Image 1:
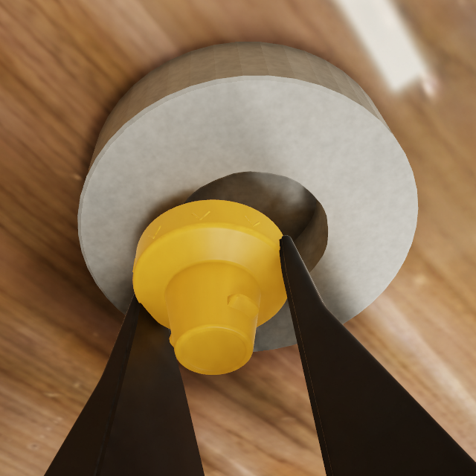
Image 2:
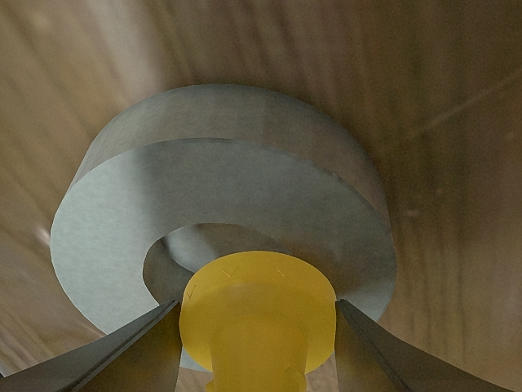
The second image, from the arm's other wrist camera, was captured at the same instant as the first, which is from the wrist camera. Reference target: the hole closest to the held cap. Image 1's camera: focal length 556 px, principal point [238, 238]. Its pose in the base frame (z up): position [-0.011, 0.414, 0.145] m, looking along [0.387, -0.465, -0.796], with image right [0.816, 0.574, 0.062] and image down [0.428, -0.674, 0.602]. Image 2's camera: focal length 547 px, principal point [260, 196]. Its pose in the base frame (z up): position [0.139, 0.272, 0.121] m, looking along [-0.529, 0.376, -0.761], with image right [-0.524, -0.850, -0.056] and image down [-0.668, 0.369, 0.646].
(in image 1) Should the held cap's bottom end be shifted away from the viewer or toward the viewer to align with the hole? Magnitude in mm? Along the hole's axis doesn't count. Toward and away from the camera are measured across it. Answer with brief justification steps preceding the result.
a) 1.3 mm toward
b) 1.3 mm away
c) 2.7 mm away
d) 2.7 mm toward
Image 1: leading end at [212, 260], hole at [250, 240]
Image 2: leading end at [259, 306], hole at [222, 281]
Let g be the gap along the axis, d the offset away from image 1's camera, and s the offset to the right in image 1
s ≈ -10.6 mm
In image 1 it looks 4.1 mm out along the axis: 0.61 g + 0.79 d + 0.05 s = 4.1
In image 2 it looks 5.1 mm out along the axis: 0.76 g - 0.63 d - 0.13 s = 5.1
Solving: g = 5.9 mm, d = 1.3 mm
So: a

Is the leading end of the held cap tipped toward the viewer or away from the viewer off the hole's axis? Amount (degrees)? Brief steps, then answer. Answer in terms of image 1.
If it were straight, the held cap would be seen about 39° from end-on
It's seen about 42° from end-on
Its rear end leans 42 - 39 = 3° away from the viewer, so its leading end points toward the viewer
So: toward, 3°

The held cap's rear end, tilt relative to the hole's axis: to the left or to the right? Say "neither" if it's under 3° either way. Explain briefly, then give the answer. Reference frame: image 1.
Leading end at [212, 260]
30 mm back along its center line: [213, 350]
If it were straight, that would be at [215, 345]
The difference has a component of 2.6 px to the left
At about 4.45 px/mm, that's 2.6 / 4.45 = 0.6 mm
Its rear end leans asin(0.6 / 30) = 1° that way, so its leading end points to the right
So: neither

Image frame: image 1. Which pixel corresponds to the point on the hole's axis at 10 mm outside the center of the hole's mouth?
[253, 263]

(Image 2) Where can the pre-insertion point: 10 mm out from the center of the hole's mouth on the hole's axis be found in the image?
[218, 311]

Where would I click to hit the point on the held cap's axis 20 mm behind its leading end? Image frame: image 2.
[257, 372]

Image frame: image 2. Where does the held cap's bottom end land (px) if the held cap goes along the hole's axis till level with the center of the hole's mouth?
[260, 288]

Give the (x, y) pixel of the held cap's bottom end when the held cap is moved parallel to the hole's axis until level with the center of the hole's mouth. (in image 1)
[212, 246]

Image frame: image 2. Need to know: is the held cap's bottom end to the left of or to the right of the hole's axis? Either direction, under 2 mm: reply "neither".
right

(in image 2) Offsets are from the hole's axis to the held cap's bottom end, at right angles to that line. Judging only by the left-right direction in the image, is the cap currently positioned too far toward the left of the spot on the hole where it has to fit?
No

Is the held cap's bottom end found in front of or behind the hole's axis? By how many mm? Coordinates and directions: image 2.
behind, 1.5 mm

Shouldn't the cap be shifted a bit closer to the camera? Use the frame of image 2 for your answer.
Yes
